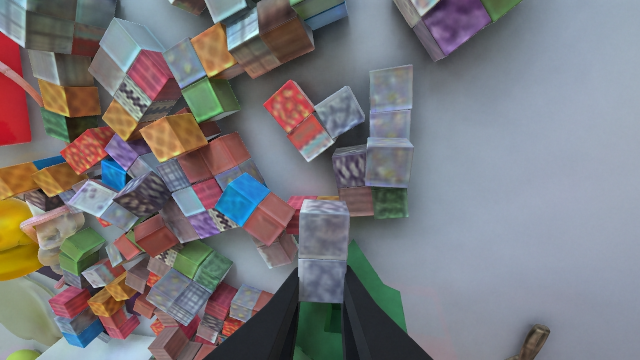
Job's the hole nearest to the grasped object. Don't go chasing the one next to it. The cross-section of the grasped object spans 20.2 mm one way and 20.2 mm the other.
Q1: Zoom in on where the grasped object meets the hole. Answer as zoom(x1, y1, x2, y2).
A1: zoom(180, 140, 400, 360)
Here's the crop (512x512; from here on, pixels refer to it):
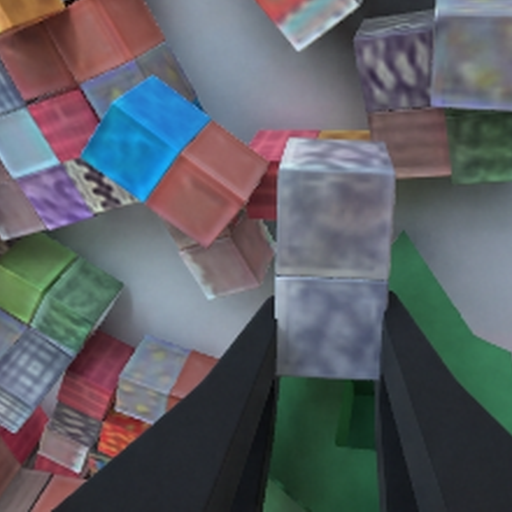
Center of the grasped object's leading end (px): [328, 344]
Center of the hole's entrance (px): [391, 401]
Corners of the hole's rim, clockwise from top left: [349, 356], [442, 363], [444, 457], [334, 446]
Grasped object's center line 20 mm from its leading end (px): [332, 252]
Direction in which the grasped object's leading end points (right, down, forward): [-0.04, 0.98, 0.18]
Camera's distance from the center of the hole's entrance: 13.2 cm
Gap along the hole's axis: 19 mm
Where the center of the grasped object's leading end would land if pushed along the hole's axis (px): [338, 412]
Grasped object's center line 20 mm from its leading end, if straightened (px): [316, 263]

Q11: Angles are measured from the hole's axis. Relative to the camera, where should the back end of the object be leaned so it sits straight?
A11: Toward the camera

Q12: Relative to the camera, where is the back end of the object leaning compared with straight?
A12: Away from the camera

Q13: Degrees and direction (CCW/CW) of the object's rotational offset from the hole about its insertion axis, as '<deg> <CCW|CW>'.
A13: 10 CCW

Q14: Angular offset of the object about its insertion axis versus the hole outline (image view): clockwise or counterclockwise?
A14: counterclockwise

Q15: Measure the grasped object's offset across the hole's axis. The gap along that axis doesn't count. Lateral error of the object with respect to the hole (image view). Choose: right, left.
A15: Left

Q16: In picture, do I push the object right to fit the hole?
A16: Yes

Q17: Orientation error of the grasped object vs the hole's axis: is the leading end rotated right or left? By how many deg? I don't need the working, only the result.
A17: 9 deg left

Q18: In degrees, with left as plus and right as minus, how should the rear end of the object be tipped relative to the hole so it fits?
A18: +9°
